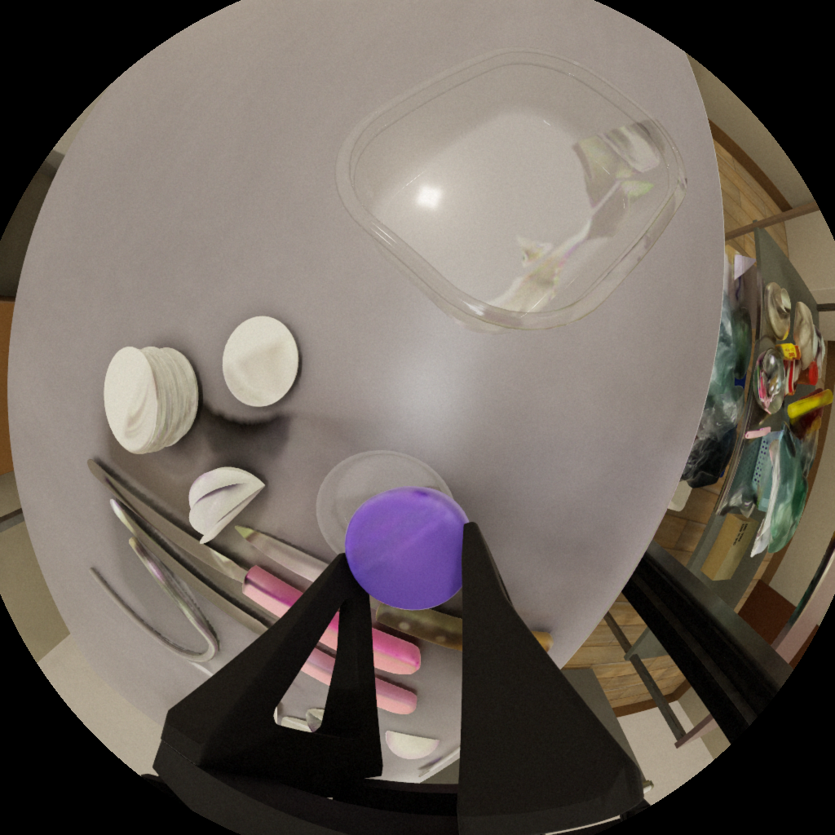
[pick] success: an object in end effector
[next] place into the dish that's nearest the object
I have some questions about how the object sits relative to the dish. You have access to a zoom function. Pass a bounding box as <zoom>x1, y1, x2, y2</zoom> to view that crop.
<zoom>200, 280, 590, 670</zoom>
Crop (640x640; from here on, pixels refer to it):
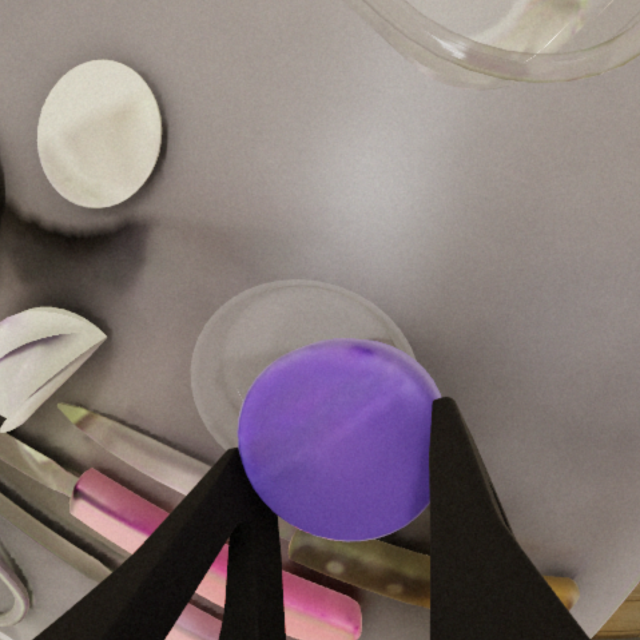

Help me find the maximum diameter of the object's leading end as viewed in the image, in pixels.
170 px

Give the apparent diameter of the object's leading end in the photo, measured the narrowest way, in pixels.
157 px

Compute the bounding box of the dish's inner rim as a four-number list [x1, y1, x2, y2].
[197, 285, 413, 479]

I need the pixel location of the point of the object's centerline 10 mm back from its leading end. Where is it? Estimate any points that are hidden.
(346, 437)

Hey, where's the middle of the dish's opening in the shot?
(302, 392)

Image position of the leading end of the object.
(359, 422)

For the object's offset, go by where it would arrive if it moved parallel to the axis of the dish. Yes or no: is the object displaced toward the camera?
Yes

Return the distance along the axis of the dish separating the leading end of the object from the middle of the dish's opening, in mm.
20.3 mm

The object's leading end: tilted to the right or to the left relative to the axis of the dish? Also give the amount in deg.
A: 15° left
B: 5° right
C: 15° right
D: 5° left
C

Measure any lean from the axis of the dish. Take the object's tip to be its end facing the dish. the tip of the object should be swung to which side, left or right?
left

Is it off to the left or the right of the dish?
right

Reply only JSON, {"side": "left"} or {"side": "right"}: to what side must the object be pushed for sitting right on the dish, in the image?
{"side": "left"}

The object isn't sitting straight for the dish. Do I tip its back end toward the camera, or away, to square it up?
Away

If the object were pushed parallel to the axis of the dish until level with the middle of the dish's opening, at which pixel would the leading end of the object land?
(361, 382)

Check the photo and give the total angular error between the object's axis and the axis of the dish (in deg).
19°
